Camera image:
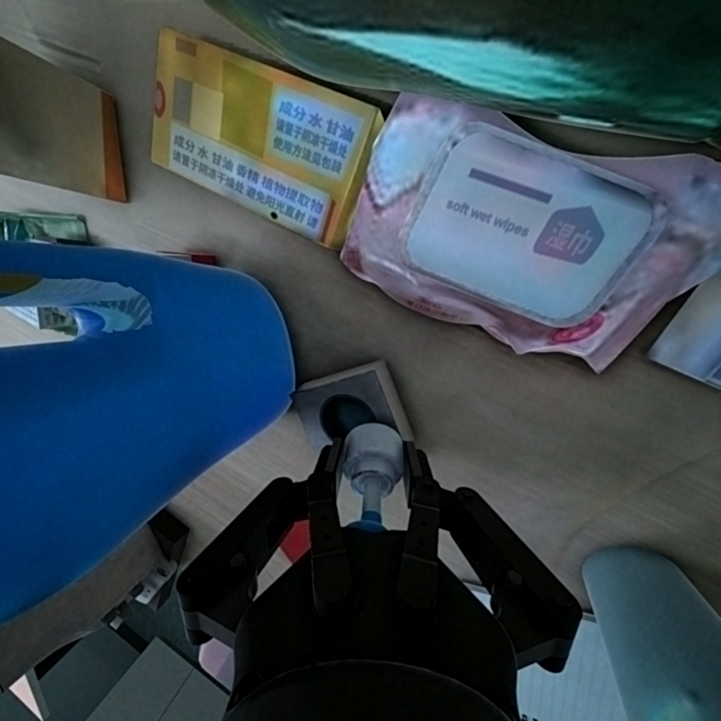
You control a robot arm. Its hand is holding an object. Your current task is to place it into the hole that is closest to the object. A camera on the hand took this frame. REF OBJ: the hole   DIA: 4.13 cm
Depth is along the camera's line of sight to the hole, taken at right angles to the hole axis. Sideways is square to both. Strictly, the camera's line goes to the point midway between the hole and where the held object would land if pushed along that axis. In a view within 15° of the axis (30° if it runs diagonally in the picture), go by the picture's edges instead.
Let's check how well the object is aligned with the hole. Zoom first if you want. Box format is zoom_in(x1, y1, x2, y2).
zoom_in(280, 360, 480, 560)
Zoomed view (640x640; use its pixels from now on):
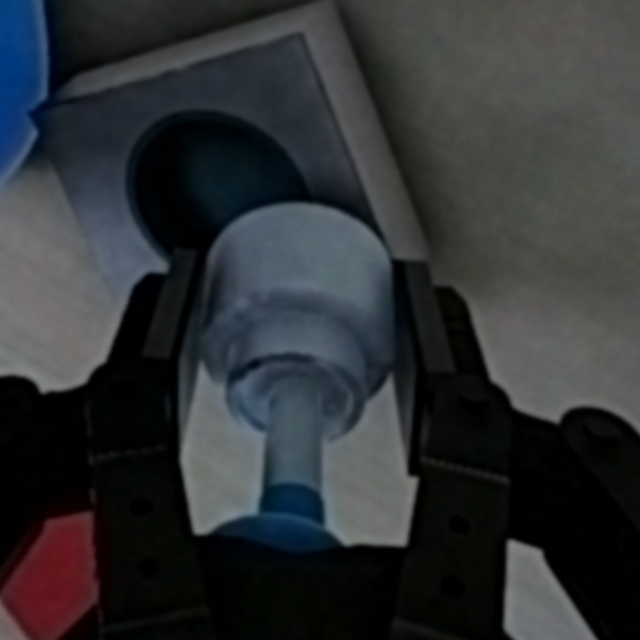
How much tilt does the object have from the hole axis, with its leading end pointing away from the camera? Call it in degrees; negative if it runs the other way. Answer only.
-1
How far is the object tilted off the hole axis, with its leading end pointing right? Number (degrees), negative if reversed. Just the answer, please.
-18
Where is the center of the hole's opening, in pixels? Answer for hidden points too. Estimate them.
(215, 202)
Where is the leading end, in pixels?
(298, 274)
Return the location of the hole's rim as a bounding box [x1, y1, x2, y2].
[133, 119, 302, 281]
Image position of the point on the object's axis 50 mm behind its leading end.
(293, 493)
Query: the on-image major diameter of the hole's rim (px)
182 px
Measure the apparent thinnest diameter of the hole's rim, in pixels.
146 px
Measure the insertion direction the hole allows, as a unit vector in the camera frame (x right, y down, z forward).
[0.33, -0.29, 0.90]
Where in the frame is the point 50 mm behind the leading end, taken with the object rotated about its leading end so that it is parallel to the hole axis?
(213, 446)
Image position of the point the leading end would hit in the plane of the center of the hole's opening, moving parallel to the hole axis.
(307, 257)
